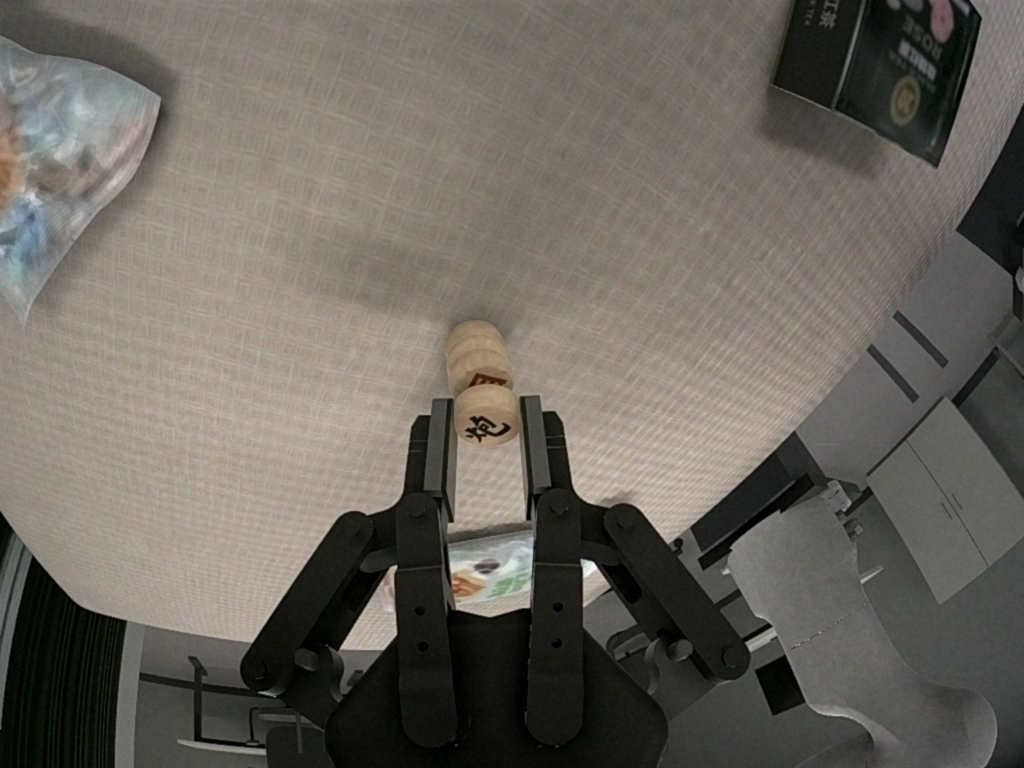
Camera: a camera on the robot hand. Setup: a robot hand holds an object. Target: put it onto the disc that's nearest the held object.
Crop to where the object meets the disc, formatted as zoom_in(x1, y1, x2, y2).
zoom_in(430, 320, 540, 430)
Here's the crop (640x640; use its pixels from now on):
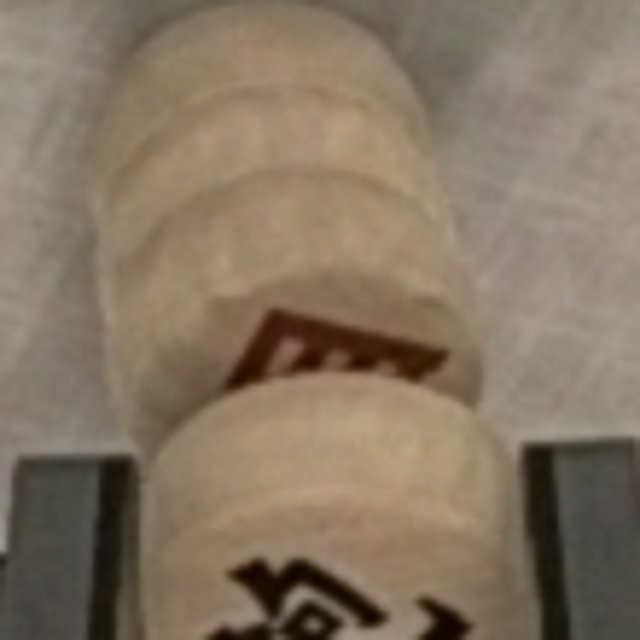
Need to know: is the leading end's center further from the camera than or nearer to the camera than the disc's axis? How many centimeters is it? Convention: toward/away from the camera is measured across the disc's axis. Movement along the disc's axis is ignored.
further, 0.03 cm
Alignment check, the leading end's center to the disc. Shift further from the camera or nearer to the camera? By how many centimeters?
nearer, 0.03 cm
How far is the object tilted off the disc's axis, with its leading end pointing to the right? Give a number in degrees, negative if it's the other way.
10
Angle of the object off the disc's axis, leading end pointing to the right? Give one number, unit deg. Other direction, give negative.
10
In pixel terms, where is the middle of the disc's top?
[310, 406]
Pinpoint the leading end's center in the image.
[335, 491]
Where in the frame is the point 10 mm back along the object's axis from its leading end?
[336, 619]
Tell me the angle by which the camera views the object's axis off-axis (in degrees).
49°
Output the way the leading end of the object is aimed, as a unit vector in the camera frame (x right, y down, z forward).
[-0.05, -0.73, 0.69]
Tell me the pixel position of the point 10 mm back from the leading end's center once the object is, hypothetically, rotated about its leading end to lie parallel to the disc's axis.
[365, 612]
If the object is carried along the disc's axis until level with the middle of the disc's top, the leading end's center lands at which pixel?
[314, 409]
